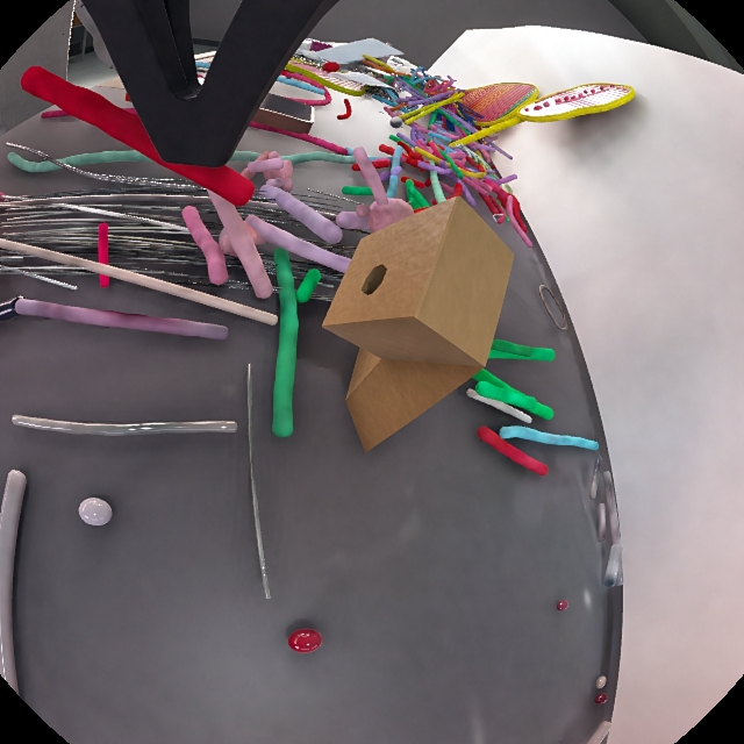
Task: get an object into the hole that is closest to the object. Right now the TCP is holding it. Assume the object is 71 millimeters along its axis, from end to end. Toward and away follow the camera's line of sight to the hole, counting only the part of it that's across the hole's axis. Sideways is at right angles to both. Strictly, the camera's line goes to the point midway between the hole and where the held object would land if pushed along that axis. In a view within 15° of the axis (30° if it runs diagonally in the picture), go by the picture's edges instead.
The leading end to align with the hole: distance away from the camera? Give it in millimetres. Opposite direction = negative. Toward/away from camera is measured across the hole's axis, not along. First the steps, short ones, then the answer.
Leading end at (251, 198), hole at (373, 279)
Gap along the axis ≈ 34.5 mm
Pushed straight in, it lands at (374, 274)
Its miss has a component of 2.6 px farther from the camera
Scale that way ≈ 1.65 px/mm
Offset = 2.6 / 1.65 = 1.6 mm
Answer: -1.6

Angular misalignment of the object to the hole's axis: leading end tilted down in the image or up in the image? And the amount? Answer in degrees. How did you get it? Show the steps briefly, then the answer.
Leading end at (251, 198)
30 mm back along its center line: (141, 132)
If it were straight, that would be at (139, 140)
The difference has a component of 8.2 px up in the image
At about 4.78 px/mm, that's 8.2 / 4.78 = 1.7 mm
Its tail end leans asin(1.7 / 30) = 3° that way, so its leading end points down in the image
Answer: down, 3°
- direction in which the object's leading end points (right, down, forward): [0.71, 0.40, 0.58]
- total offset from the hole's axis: 2.0 mm
